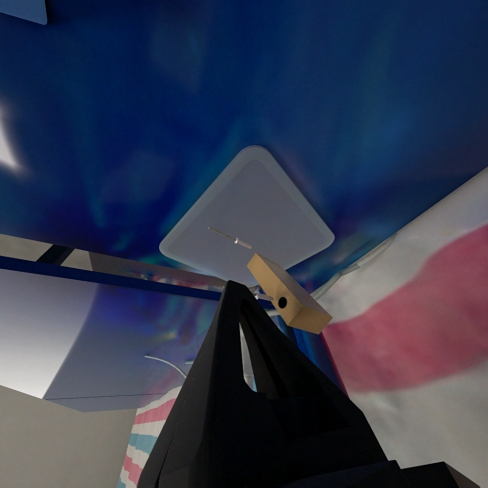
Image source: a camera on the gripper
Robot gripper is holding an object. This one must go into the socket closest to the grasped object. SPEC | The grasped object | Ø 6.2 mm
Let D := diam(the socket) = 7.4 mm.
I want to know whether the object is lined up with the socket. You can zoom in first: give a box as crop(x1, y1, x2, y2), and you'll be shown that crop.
crop(240, 250, 340, 350)
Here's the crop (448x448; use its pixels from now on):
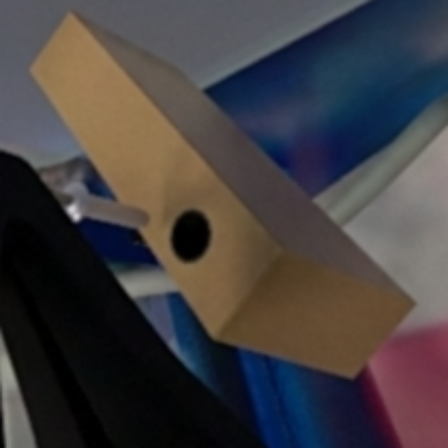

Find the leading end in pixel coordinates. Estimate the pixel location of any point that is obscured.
x=145, y=219

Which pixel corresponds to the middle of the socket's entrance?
x=190, y=235

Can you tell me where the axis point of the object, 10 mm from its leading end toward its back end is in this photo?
x=106, y=209

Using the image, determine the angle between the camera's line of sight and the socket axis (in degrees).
41

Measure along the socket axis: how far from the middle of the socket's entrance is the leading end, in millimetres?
3.2 mm

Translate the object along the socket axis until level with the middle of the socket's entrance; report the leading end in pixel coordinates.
x=158, y=224

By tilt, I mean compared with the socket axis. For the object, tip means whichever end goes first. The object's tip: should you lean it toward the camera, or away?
toward

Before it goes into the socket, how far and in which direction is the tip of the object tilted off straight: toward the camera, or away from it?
4° away from the camera

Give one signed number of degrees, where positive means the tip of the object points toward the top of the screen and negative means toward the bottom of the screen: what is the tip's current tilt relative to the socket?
4

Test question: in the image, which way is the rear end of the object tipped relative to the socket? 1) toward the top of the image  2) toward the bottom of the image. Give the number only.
2

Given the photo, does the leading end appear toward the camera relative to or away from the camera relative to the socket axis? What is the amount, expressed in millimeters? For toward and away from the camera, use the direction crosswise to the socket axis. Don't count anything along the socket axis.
7.4 mm away

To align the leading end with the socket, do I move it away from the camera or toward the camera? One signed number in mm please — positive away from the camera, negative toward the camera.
-7.4
